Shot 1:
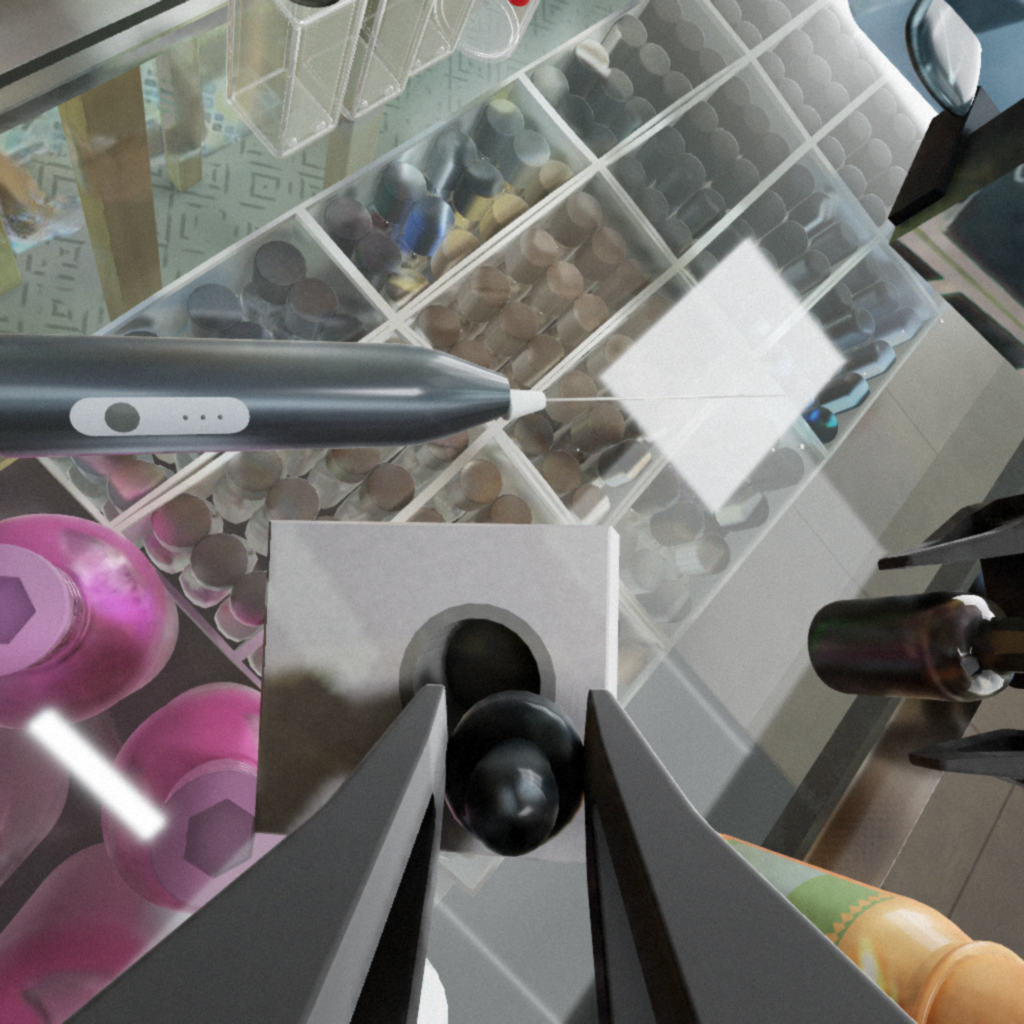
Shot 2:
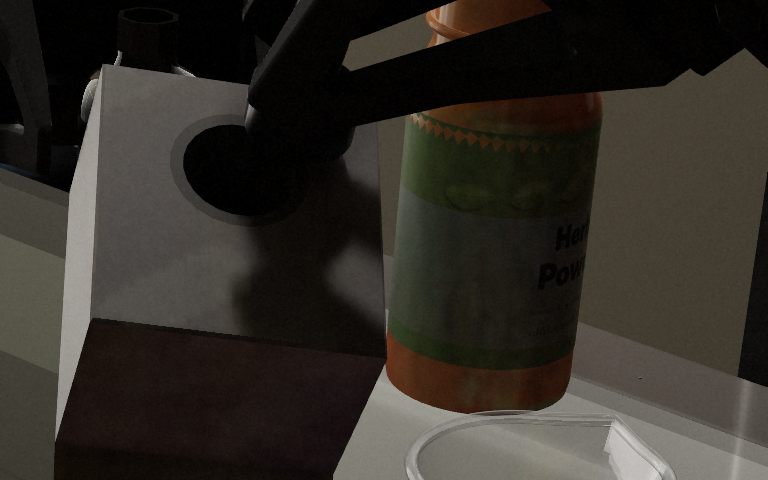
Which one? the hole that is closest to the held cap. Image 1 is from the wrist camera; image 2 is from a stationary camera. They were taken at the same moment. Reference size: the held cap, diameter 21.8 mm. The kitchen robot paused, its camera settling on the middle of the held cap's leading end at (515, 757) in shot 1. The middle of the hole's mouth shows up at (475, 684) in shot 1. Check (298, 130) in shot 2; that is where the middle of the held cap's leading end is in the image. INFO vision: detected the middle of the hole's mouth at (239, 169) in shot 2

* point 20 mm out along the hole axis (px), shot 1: (445, 706)
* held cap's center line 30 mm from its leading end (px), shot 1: (511, 806)
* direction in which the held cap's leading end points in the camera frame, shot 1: [0.02, 0.13, 0.99]
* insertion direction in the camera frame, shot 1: [0.18, 0.07, 0.98]
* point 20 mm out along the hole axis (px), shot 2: (261, 105)
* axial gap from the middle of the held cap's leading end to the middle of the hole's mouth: 4.7 mm
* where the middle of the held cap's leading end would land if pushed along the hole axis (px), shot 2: (292, 145)
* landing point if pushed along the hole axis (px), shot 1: (520, 750)

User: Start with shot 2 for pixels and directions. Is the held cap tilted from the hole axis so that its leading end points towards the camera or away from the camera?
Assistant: towards

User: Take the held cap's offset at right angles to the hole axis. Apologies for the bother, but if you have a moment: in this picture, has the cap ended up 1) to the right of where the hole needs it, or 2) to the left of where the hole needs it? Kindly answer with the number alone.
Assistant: 1

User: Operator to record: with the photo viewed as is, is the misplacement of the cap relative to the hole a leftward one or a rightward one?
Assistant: Rightward

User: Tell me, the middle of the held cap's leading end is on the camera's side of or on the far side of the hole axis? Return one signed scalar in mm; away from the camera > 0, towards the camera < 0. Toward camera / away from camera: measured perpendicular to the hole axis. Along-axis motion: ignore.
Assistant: 10.7

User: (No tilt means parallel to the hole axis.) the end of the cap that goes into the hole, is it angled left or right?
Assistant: right

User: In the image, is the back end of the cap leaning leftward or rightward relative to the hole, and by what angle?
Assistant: Leftward, 6°

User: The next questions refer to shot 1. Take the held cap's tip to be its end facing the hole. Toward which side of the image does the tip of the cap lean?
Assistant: Left

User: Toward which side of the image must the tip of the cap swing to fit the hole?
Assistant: Right

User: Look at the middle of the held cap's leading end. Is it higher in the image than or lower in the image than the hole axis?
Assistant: lower

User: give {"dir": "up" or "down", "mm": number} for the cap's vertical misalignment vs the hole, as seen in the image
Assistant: {"dir": "down", "mm": 10.9}

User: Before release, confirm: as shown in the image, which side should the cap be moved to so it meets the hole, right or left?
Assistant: Left

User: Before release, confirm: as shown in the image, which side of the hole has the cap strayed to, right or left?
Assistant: Right
